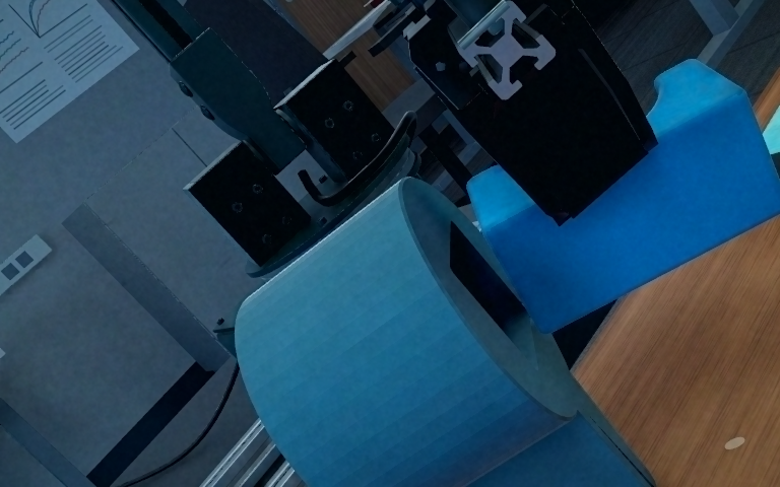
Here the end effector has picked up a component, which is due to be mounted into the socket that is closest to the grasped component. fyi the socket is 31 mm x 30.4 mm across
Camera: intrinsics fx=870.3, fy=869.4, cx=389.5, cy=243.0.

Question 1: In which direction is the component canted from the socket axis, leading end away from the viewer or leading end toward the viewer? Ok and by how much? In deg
toward, 7°
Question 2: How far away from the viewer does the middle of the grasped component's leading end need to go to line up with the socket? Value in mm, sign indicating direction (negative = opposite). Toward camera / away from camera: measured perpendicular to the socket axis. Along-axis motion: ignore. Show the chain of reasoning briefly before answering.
Leading end at [501, 257], socket at [492, 292]
Gap along the axis ≈ 6.1 mm
Pushed straight in, it lands at [479, 272]
Its miss has a component of 0.7 px away from the viewer
Scale that way ≈ 0.99 px/mm
Offset = 0.7 / 0.99 = 0.7 mm
Answer: -0.7
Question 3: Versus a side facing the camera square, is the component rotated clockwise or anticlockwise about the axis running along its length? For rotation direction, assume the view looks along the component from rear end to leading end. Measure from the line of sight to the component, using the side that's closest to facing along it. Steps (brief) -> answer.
Across its leading end, its midline runs from [471, 205] to [529, 306]
Square to the camera, that would run from [470, 199] to [532, 316]
So it's rolled about 28° anticlockwise
Answer: anticlockwise
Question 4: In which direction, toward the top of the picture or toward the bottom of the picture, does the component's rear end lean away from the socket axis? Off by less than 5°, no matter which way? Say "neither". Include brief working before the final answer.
Leading end at [501, 257]
50 mm back along its center line: [707, 151]
If it were straight, that would be at [693, 121]
The difference has a component of 32.3 px toward the bottom of the picture
At about 4.72 px/mm, that's 32.3 / 4.72 = 6.8 mm
Its rear end leans asin(6.8 / 50) = 8° that way, so its leading end points toward the top of the picture
Answer: down
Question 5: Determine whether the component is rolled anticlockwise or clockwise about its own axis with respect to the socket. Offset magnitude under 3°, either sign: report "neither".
anticlockwise
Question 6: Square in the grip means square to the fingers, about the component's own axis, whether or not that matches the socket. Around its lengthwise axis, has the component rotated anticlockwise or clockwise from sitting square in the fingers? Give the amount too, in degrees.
anticlockwise, 7°
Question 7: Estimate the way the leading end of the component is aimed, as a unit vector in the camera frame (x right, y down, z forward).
[-0.87, 0.46, 0.17]
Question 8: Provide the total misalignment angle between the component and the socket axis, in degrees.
11°
